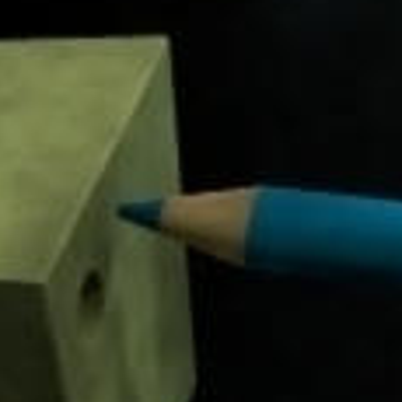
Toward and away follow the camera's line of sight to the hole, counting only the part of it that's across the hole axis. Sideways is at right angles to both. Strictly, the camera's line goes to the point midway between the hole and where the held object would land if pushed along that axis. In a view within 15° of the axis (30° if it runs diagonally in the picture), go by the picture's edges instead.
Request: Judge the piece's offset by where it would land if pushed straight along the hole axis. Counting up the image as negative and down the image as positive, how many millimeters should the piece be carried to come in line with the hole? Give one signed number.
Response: +9.2 mm
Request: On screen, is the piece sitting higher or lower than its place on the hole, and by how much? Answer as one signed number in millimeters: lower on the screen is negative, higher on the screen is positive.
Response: +9.2 mm
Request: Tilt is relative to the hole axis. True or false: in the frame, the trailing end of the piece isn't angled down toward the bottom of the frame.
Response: False
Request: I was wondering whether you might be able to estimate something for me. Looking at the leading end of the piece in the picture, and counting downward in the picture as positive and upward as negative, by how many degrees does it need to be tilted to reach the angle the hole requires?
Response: +5°
